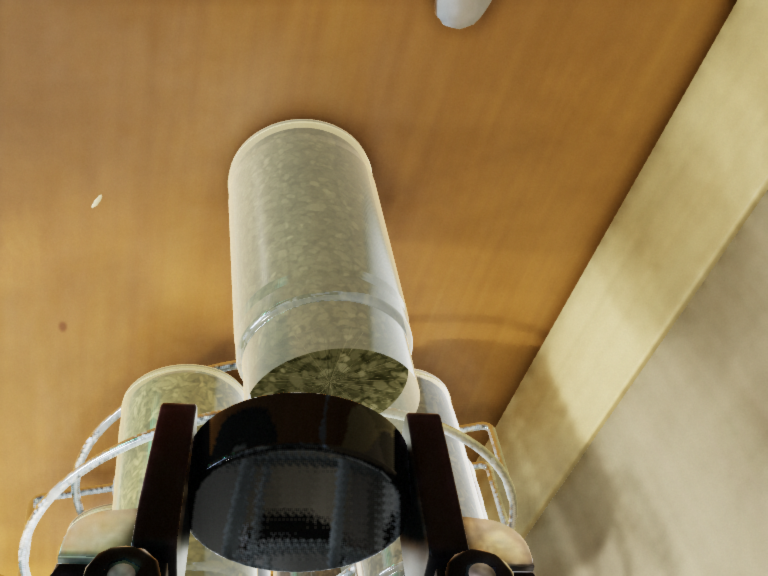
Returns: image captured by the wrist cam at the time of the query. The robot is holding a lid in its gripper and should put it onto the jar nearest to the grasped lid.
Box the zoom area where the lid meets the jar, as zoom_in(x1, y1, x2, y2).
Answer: zoom_in(110, 186, 500, 576)
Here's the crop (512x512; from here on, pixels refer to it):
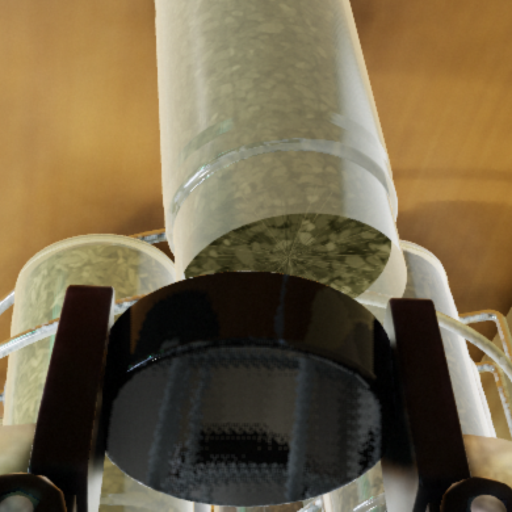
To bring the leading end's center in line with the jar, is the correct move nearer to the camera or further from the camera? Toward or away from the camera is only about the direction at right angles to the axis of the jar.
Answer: Further
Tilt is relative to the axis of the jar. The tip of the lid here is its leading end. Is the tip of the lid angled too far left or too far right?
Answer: Too far right
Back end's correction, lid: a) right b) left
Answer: a
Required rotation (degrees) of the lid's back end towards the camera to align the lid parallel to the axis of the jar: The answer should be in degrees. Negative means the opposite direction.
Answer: -1
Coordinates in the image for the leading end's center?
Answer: [249, 362]
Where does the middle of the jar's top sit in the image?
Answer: [288, 257]
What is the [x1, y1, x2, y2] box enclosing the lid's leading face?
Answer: [102, 269, 391, 440]
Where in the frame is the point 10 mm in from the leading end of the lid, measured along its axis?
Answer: [247, 417]
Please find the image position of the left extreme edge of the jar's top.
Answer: [182, 271]
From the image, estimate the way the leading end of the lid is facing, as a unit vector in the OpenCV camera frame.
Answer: [-0.05, -0.68, 0.73]
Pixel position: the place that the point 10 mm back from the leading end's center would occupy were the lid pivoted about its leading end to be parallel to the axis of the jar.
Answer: [254, 417]
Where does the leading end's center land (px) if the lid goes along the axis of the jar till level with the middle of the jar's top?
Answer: [237, 249]
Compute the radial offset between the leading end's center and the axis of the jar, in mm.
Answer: 9 mm
